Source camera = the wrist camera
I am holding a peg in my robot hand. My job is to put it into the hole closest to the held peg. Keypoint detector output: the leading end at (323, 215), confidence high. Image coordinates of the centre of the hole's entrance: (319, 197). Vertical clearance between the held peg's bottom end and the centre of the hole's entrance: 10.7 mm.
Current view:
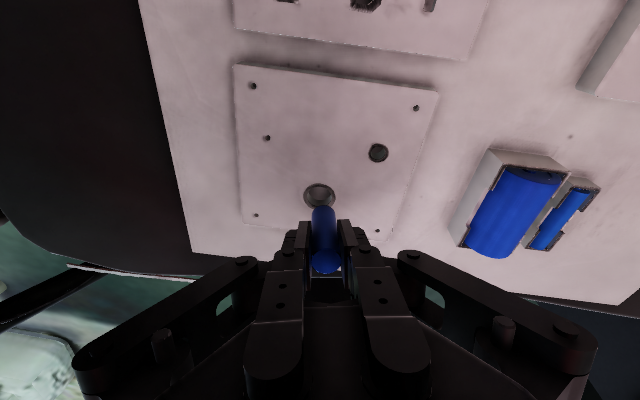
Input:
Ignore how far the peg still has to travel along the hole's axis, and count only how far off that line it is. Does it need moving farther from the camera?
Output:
No.
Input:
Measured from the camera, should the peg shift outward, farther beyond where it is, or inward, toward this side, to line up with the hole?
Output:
Inward
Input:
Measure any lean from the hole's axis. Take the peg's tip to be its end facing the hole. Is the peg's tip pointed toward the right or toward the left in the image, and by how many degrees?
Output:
Toward the left, 4°
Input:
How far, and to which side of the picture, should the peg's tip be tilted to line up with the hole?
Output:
4° to the right
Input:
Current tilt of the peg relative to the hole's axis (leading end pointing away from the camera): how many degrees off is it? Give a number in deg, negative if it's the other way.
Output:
10
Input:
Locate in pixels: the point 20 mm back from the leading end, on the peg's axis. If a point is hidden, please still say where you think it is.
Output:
(324, 231)
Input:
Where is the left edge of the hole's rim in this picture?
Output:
(307, 196)
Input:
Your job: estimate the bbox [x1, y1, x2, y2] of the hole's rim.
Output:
[307, 186, 331, 207]
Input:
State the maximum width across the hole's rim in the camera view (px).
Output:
25
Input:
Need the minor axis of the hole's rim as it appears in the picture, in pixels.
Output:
20
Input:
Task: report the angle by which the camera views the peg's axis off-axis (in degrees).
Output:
28
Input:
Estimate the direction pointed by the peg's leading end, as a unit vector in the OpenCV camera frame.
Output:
[-0.02, -0.42, 0.91]
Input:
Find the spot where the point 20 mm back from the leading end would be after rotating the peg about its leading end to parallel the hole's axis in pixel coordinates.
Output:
(321, 235)
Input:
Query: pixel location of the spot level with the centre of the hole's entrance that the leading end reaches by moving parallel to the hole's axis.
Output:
(324, 206)
